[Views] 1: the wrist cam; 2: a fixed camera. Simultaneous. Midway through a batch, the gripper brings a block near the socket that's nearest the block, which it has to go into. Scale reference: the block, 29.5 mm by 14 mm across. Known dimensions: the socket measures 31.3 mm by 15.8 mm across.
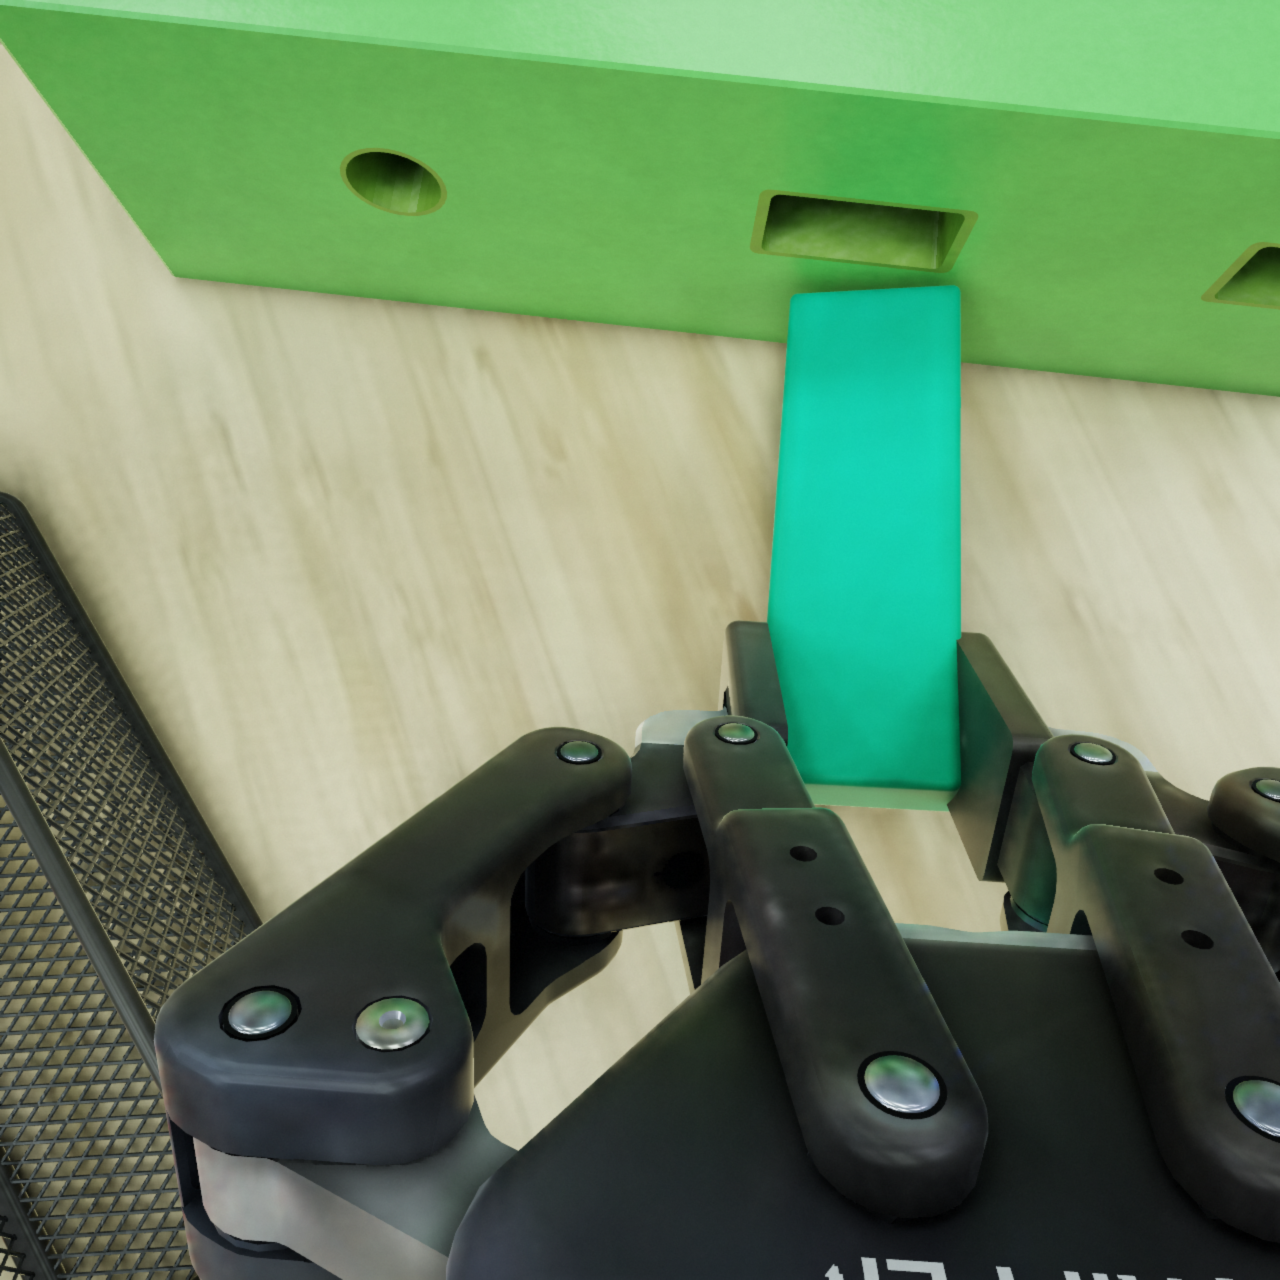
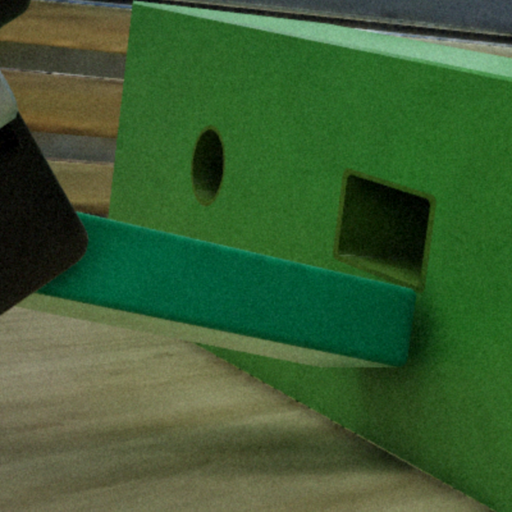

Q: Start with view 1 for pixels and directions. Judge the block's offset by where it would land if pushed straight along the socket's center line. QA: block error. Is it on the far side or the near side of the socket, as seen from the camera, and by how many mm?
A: Far side, 18.6 mm
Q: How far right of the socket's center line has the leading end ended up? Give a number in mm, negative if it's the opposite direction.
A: 3.6
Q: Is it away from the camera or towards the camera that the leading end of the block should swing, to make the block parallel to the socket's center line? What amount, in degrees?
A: towards, 9°
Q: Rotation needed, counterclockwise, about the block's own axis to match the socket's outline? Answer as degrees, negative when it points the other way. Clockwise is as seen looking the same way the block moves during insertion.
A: -14
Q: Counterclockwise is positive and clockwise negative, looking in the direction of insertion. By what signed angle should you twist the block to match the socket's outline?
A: -14°
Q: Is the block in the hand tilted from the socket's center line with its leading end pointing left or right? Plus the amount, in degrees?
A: left, 1°
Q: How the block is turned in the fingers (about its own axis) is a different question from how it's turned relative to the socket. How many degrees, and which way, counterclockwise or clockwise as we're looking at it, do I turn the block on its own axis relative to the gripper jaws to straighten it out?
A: 13 degrees clockwise
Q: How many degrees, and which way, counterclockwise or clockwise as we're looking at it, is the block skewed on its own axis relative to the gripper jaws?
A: 13 degrees counterclockwise
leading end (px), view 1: (874, 312)
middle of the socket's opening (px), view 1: (859, 233)
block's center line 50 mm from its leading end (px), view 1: (865, 557)
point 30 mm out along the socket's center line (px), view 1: (846, 398)
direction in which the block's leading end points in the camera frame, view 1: [0.11, -0.92, 0.38]
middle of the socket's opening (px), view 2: (382, 228)
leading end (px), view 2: (370, 330)
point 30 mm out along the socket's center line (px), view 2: (235, 220)
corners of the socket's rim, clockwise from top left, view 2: (347, 173), (431, 200), (419, 287), (337, 254)
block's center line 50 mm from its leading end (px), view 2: (120, 276)
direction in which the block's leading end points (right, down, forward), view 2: [0.82, 0.21, 0.54]
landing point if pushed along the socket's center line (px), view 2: (387, 330)
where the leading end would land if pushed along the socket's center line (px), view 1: (875, 294)
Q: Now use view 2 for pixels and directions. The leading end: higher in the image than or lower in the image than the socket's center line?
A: lower
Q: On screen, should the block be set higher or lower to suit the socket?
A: higher
